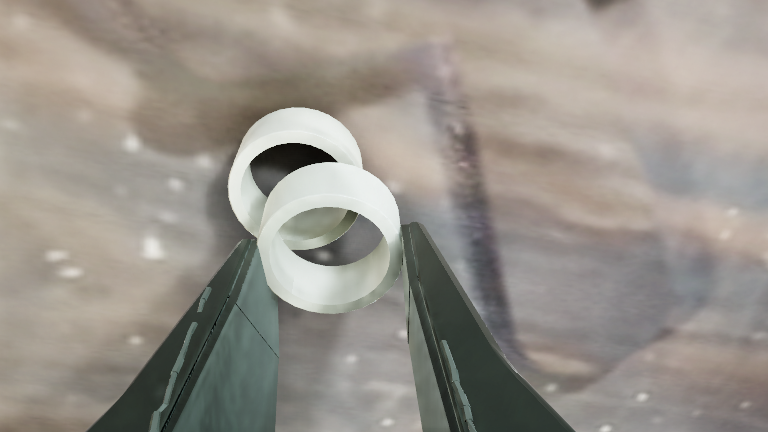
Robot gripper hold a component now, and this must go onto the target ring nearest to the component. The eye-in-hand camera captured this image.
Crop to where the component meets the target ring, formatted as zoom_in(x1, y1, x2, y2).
zoom_in(210, 0, 570, 360)
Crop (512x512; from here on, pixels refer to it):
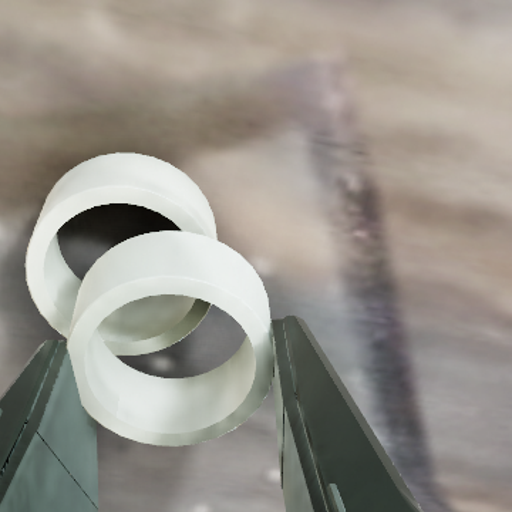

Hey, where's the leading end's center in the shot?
(173, 315)

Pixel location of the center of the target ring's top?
(122, 275)

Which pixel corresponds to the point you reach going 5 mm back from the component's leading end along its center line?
(172, 341)

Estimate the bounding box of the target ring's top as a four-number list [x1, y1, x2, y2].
[24, 185, 218, 356]

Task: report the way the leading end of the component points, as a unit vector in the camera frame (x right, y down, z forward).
[-0.04, -0.53, 0.85]

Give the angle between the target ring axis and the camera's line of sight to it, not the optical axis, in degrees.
27

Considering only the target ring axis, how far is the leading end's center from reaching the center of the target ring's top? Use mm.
2.6 mm

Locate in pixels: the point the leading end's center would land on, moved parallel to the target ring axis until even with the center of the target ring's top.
(173, 304)

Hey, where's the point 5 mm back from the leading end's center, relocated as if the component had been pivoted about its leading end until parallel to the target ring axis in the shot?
(172, 339)

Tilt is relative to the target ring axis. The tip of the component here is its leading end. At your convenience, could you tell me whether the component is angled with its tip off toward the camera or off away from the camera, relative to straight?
Toward

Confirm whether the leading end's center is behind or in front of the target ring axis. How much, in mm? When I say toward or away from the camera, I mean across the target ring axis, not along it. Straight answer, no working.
3.0 mm behind

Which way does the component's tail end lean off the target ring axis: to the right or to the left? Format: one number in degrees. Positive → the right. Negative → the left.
0

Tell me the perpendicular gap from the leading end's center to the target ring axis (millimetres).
6.7
